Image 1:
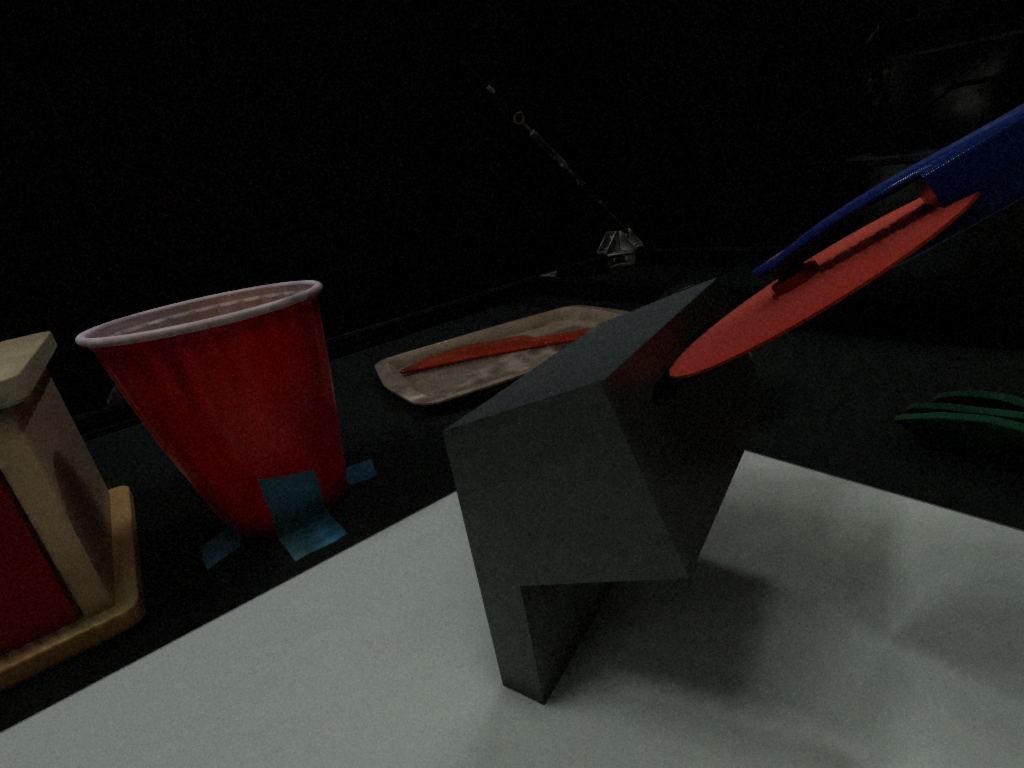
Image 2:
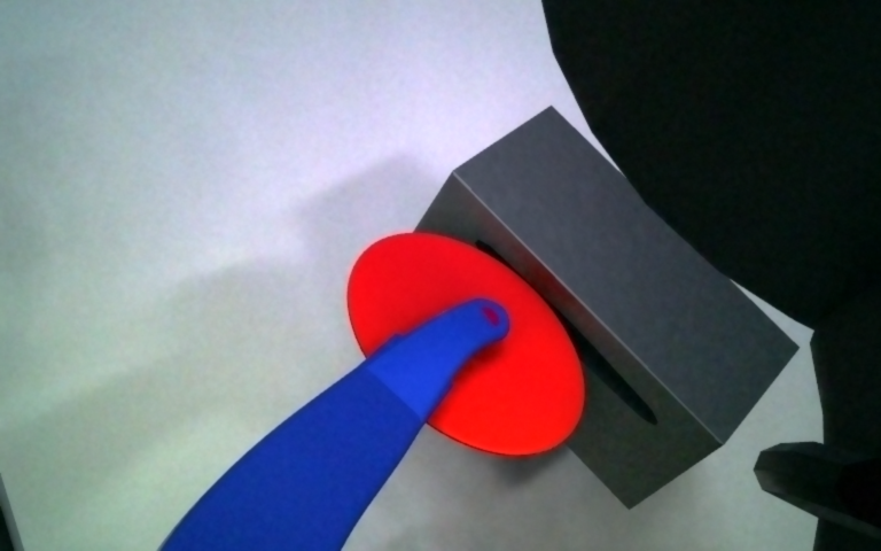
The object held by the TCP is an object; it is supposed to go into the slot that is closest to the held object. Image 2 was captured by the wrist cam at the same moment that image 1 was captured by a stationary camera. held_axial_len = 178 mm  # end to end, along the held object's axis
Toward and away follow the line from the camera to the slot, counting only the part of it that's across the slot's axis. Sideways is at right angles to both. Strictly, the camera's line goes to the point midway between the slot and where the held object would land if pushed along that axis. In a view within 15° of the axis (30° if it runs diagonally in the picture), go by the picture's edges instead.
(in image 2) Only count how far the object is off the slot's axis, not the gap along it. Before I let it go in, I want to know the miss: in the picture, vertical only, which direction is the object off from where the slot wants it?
Up
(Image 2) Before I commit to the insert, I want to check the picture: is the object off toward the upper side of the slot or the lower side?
It's off toward the upper side in the picture.
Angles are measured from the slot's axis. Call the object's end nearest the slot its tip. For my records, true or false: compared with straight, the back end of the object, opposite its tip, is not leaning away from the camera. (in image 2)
True
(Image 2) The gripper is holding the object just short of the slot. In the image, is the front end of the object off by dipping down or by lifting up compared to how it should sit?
up
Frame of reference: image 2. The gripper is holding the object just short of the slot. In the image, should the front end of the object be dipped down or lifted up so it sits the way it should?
down
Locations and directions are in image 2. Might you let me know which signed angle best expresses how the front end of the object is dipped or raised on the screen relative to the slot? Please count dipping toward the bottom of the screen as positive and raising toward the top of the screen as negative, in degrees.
-10°
